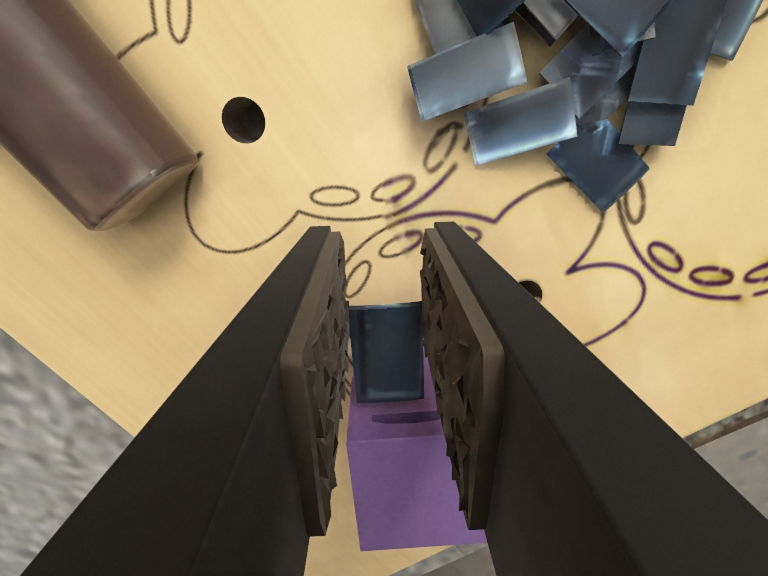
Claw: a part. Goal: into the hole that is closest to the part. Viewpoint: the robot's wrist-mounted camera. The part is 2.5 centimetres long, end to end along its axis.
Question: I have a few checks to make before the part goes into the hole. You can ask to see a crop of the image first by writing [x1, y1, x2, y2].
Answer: [310, 240, 540, 470]
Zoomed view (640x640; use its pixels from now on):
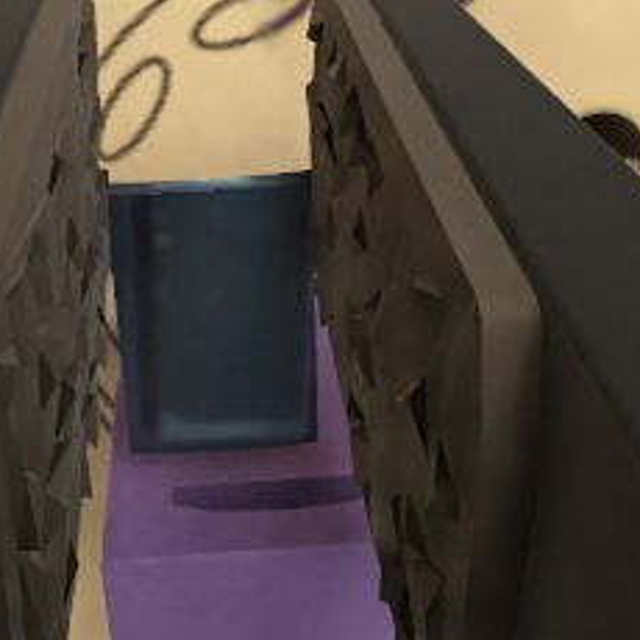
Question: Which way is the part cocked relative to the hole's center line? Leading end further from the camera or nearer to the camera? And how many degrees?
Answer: 0.6° further
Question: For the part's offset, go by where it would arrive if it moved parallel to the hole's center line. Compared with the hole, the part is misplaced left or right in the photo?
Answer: Left
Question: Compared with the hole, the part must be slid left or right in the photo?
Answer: Right
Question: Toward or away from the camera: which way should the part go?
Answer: Toward the camera
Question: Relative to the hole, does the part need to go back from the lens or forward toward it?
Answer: Forward toward the lens, 3 mm.
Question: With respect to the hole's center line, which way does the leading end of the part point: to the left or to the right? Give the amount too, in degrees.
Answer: 0.4° left
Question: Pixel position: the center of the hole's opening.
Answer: (281, 494)
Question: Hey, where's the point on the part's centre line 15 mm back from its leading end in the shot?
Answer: (214, 291)
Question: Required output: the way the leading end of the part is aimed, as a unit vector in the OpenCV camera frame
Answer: [0.06, 0.92, 0.40]
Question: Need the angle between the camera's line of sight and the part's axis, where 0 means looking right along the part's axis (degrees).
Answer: 50.6
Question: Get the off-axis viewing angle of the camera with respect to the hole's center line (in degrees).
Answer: 48.8
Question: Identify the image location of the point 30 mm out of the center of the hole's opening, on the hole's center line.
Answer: (265, 157)
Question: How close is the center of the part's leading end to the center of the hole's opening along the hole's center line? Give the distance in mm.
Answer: 2 mm
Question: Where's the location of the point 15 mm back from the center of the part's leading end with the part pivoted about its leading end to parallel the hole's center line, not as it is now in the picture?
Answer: (213, 290)
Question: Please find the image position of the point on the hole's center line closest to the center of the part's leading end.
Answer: (280, 471)
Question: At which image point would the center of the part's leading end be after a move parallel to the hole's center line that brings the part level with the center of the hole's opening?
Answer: (226, 469)
